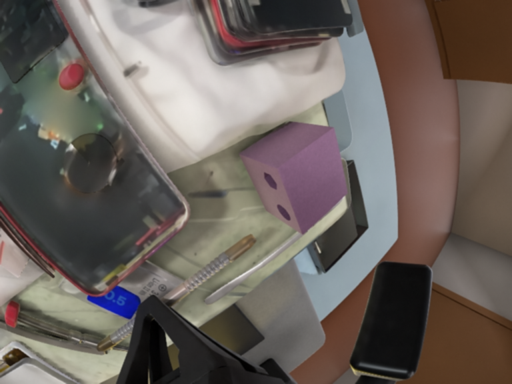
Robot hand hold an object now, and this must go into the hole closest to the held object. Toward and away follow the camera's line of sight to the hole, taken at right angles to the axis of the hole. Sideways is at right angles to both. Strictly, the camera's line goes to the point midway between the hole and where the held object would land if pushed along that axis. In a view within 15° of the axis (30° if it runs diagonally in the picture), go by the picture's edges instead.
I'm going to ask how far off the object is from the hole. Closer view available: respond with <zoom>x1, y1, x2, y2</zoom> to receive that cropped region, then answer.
<zoom>180, 170, 300, 290</zoom>
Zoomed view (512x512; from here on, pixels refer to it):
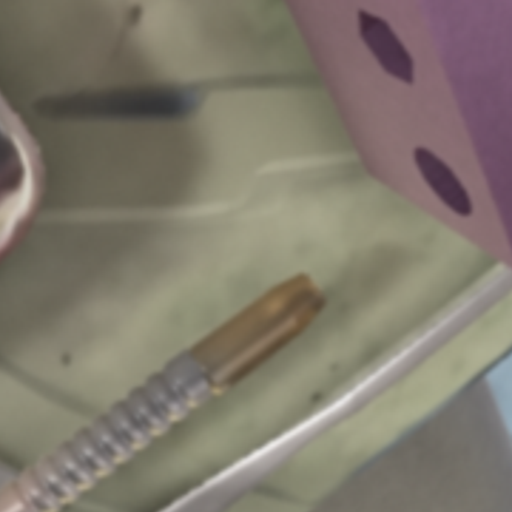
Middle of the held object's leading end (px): [316, 286]
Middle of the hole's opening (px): [442, 181]
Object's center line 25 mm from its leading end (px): [176, 395]
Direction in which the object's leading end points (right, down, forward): [0.78, -0.59, 0.22]
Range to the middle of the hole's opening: 14.2 cm
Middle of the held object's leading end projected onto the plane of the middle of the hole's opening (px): [433, 192]
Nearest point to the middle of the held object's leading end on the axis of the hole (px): [320, 279]
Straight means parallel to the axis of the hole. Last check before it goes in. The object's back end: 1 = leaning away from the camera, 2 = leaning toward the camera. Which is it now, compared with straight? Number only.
1
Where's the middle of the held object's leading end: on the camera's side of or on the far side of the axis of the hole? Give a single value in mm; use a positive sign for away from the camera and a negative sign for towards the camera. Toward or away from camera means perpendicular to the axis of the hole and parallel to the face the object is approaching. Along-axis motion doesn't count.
+6
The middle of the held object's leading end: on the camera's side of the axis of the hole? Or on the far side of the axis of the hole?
Far side
